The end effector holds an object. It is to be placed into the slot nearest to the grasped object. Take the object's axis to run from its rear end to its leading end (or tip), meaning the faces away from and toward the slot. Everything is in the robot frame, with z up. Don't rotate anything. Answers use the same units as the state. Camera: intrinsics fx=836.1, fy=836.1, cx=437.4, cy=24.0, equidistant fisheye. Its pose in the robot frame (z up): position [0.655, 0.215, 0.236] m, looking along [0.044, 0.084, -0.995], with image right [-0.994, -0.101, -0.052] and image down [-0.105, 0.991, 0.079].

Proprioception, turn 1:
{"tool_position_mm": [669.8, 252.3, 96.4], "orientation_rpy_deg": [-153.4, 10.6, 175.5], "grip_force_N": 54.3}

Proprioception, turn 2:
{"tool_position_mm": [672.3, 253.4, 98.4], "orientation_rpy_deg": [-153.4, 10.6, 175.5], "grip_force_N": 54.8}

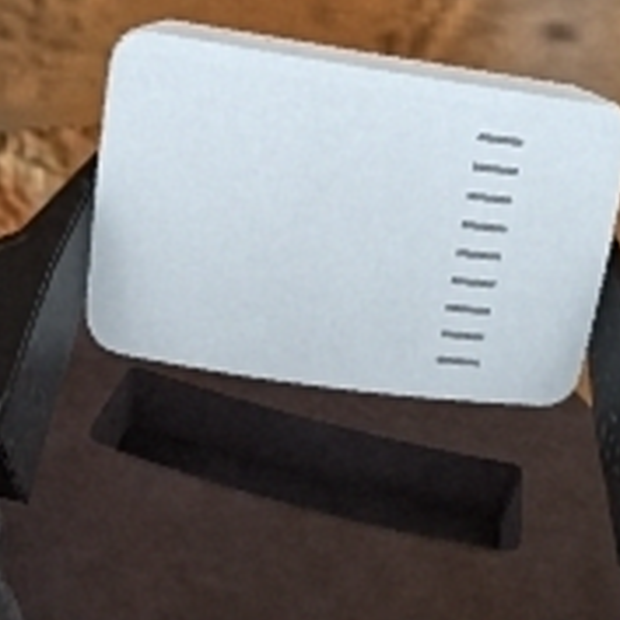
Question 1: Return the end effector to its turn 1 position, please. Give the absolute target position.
[669.8, 252.3, 96.4]
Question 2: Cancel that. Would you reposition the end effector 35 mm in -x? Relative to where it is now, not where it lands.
[-35.0, 0.0, 0.0]
